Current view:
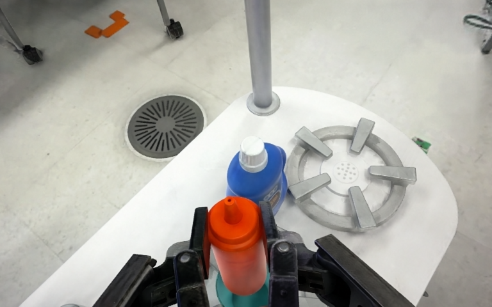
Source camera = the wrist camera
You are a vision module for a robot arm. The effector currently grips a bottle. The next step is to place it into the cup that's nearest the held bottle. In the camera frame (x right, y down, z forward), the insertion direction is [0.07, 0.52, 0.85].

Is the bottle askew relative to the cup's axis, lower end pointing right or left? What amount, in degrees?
0 degrees
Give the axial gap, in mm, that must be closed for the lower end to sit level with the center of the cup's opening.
Hard to tell when looking along the axis: roughly 0 to 24 mm. A look from the side would settle it.
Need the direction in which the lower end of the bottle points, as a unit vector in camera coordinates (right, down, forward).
[0.06, 0.62, 0.78]
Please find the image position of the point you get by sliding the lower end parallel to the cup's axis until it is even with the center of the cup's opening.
(244, 273)
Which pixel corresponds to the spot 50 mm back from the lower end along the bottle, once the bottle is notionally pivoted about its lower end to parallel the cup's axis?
(239, 256)
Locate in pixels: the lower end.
(244, 273)
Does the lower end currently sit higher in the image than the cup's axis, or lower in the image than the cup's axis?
higher
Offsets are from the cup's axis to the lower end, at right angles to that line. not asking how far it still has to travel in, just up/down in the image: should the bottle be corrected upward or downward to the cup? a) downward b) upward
a
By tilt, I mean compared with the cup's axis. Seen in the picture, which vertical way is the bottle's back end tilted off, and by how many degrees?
Up, 7°
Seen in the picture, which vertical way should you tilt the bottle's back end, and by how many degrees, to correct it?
Down, 7°
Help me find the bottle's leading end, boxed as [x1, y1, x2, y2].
[222, 251, 266, 296]
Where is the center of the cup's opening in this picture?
(246, 283)
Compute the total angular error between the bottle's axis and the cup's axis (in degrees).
7 degrees
